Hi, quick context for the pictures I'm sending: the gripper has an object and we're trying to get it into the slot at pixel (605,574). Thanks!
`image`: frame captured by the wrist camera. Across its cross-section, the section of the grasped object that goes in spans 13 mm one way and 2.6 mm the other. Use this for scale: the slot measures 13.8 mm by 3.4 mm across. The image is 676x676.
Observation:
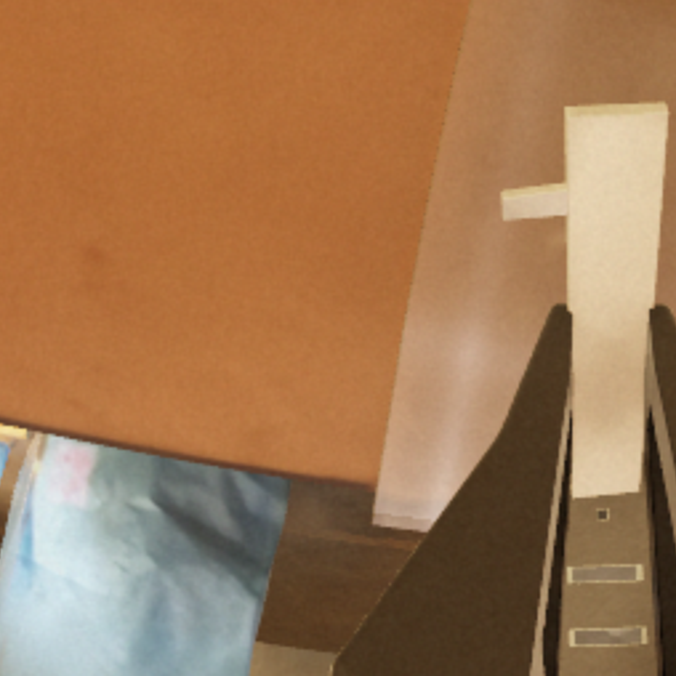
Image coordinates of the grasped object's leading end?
(605, 490)
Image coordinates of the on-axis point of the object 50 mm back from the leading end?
(607, 305)
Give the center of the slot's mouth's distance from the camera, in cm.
20.5 cm
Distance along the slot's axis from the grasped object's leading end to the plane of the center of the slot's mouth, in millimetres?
26.1 mm
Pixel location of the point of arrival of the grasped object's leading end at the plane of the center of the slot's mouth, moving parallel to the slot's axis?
(605, 548)
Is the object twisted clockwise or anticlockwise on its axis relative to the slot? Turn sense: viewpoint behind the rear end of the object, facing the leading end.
Anticlockwise
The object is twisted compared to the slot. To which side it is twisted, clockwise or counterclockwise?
Counterclockwise
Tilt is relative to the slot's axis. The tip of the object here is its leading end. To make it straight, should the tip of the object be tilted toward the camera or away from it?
The tip should be tilted 5° away from the camera.
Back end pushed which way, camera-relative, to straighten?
Toward the camera.
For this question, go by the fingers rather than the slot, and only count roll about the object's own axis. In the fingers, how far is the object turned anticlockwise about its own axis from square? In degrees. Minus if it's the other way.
6
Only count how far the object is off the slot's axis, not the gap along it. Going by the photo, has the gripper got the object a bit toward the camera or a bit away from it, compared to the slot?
A bit away from the camera, 6.0 mm.
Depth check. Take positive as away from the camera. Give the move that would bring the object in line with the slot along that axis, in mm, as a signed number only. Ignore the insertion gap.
-6.0
